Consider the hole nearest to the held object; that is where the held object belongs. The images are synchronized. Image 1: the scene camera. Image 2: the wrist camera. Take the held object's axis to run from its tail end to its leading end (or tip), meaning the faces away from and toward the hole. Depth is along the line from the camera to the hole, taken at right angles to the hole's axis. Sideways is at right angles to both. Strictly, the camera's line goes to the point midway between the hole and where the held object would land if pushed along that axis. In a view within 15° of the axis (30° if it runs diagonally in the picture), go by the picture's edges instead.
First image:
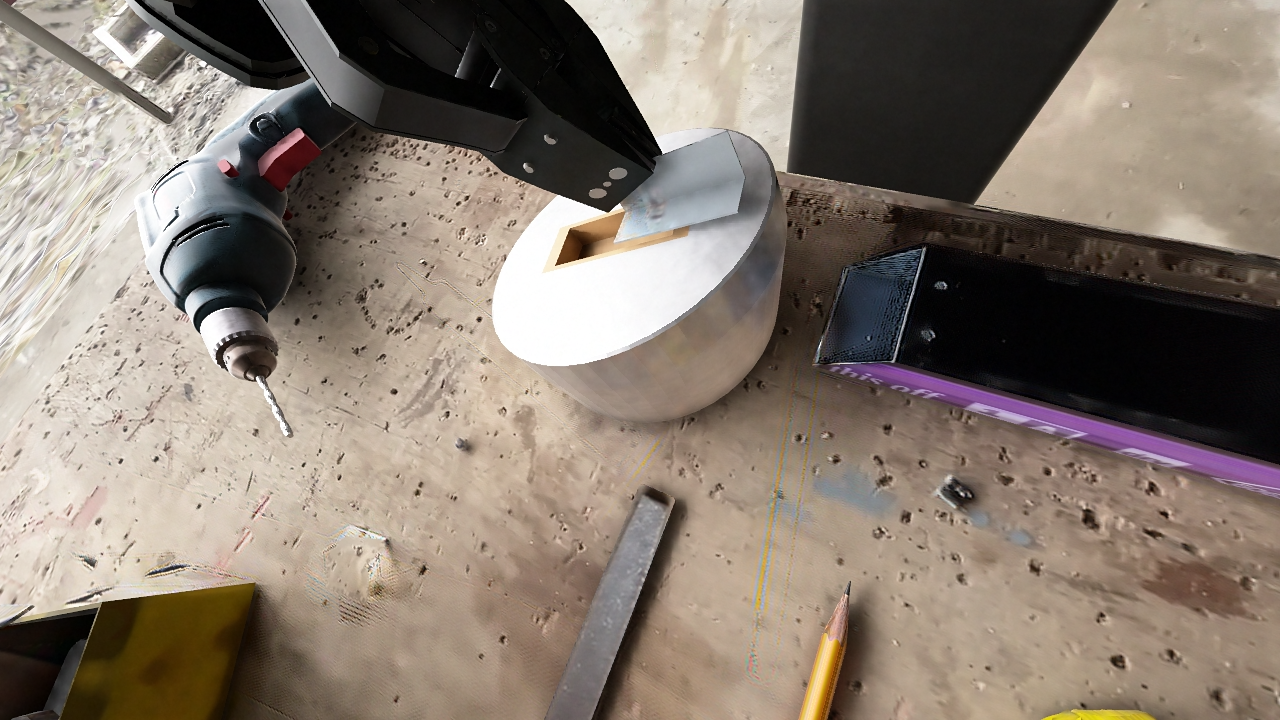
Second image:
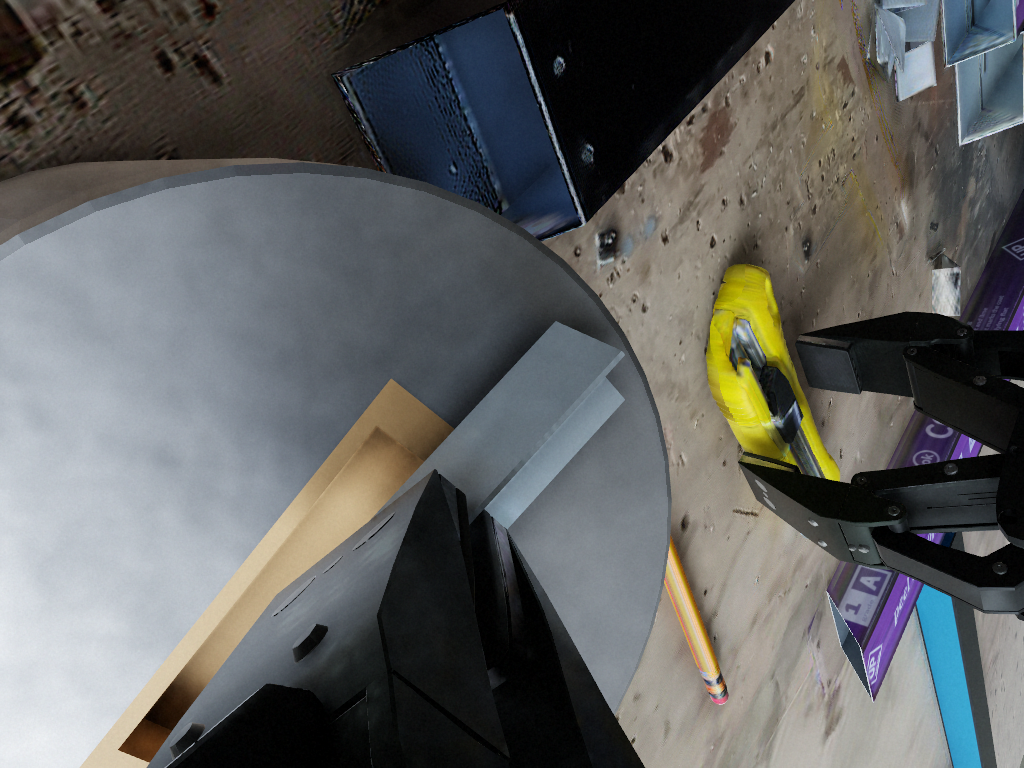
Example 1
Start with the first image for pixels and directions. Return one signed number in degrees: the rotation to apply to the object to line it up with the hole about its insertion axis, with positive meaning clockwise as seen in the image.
-4

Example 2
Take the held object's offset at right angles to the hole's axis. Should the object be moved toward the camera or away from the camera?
away from the camera

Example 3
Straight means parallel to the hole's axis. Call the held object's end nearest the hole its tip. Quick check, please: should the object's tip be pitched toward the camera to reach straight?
No

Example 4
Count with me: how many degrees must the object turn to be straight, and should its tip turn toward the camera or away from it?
2 degrees, away from the camera.

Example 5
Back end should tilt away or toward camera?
toward

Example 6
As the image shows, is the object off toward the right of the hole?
Yes

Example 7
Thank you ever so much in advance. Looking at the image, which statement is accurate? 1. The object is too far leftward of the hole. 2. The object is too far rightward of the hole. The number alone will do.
2
